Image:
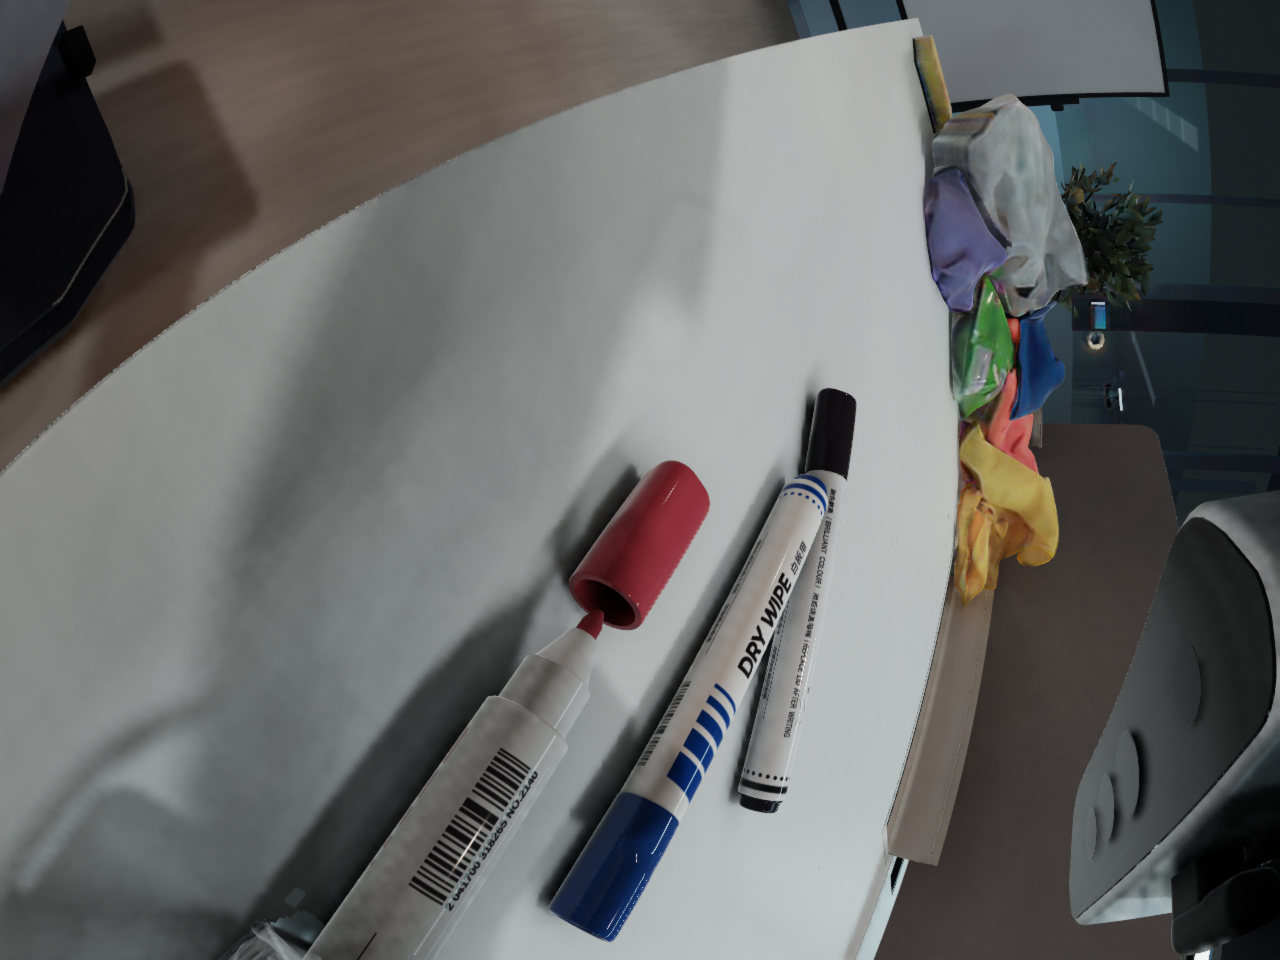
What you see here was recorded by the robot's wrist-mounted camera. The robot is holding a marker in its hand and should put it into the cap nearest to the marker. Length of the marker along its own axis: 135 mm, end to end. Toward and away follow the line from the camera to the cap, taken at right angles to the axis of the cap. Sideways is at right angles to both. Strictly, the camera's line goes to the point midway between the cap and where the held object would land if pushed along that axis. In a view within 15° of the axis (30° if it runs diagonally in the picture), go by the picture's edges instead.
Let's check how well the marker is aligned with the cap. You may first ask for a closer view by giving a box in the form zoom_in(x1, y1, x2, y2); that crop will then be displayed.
zoom_in(390, 500, 650, 760)
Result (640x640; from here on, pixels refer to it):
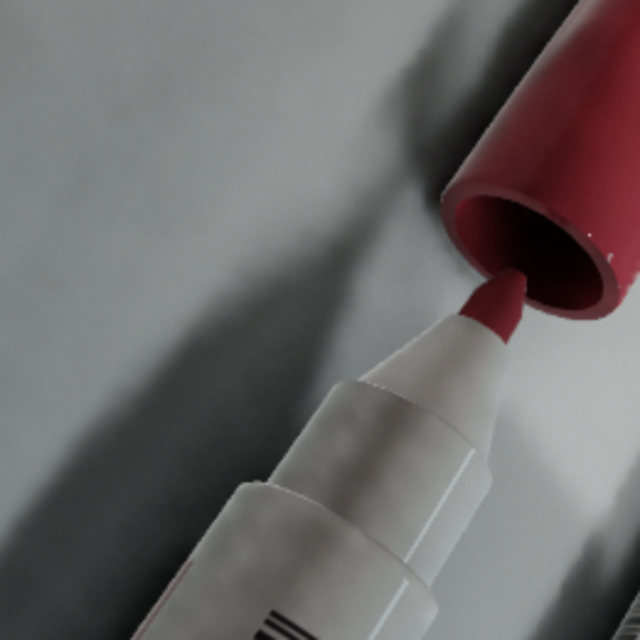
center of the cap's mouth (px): (527, 254)
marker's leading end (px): (518, 272)
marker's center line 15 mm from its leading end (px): (407, 444)
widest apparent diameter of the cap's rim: 171 px
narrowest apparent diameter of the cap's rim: 79 px
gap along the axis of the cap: 2.9 mm
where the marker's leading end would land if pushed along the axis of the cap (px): (539, 242)
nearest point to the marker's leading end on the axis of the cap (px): (507, 284)
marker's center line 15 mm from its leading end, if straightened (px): (405, 441)
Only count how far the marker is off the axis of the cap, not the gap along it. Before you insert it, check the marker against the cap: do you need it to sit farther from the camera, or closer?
Farther
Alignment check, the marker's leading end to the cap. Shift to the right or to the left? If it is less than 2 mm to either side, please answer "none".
none
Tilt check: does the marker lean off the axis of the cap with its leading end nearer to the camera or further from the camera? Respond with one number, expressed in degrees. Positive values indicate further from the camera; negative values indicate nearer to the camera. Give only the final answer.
-1
